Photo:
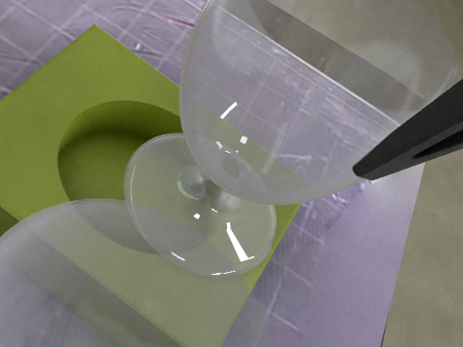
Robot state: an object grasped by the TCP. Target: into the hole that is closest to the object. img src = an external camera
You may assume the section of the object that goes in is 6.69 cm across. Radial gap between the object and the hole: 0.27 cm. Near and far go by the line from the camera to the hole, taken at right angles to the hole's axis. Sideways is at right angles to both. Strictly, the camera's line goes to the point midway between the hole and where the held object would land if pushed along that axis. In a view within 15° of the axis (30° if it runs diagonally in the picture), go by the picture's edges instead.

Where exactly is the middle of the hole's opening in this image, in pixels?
(146, 172)
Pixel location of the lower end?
(201, 201)
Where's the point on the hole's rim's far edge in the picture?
(186, 120)
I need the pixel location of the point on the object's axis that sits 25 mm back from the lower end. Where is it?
(229, 167)
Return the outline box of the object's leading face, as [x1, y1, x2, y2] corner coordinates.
[123, 134, 276, 278]
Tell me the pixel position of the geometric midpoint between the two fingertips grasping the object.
(294, 74)
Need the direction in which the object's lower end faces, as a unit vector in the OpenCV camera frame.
[-0.37, 0.56, 0.74]
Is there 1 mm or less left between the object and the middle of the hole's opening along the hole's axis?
yes
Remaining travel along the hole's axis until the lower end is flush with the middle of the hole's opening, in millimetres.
0 mm
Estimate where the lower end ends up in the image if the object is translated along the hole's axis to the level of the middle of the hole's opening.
(201, 202)
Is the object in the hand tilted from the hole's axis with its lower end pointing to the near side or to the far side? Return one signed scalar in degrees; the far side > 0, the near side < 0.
-1
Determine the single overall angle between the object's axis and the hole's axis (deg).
1
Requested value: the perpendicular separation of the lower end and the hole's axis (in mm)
25
